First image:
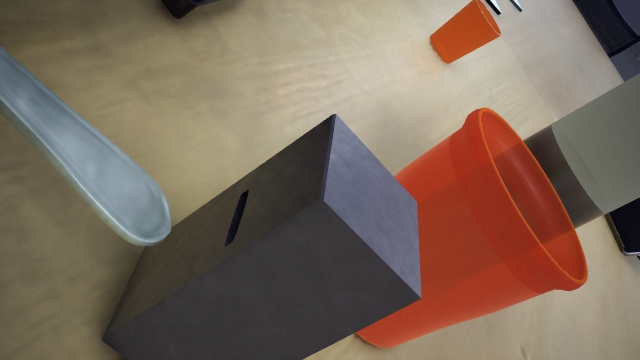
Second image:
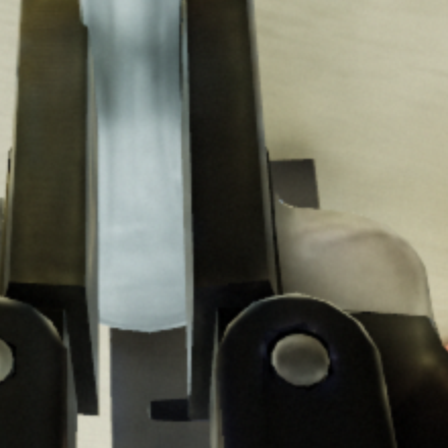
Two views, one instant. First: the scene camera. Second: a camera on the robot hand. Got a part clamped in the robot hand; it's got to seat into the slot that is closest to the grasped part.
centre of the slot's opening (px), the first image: (237, 216)
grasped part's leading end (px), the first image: (166, 234)
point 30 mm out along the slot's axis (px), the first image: (146, 133)
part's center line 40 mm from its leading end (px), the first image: (34, 109)
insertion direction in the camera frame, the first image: [0.65, 0.66, 0.38]
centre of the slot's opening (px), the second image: (215, 409)
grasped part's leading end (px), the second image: (148, 324)
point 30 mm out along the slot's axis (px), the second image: (219, 340)
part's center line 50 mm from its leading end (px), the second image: (143, 191)
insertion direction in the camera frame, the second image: [0.09, 0.54, 0.83]
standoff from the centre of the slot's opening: 10.7 mm
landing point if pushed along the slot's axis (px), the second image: (149, 348)
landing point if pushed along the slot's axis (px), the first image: (199, 262)
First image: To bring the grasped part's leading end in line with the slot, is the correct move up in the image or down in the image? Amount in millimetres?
up, 14.2 mm
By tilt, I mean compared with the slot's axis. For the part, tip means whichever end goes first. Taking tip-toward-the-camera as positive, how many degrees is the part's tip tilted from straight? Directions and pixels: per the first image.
-2 degrees
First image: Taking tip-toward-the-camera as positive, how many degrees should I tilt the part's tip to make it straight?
2 degrees
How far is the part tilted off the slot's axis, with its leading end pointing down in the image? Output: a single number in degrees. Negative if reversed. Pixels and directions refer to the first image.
3
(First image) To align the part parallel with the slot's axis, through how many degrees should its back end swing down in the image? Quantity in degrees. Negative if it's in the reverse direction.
3
